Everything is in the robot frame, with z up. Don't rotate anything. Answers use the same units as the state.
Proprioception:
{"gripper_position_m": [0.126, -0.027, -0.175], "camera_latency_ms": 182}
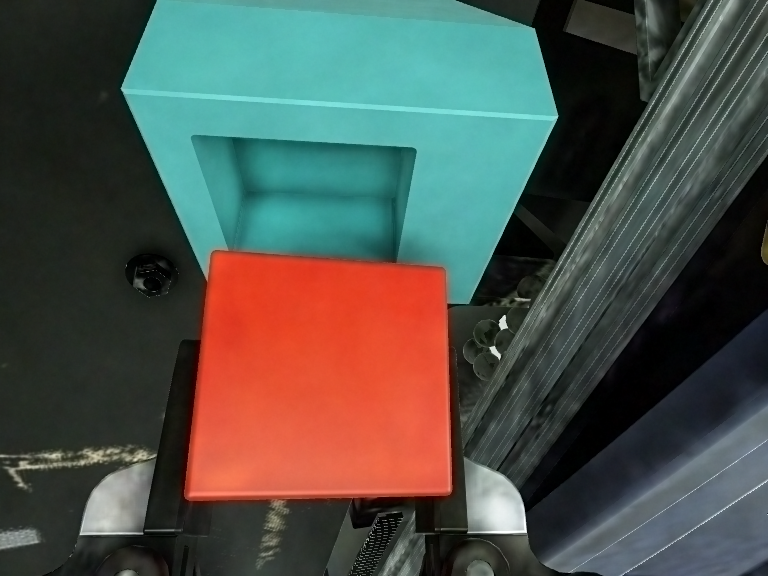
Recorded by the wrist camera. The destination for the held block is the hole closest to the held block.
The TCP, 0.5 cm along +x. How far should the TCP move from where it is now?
[0.005, 0.000, 0.000]
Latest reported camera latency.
182 ms
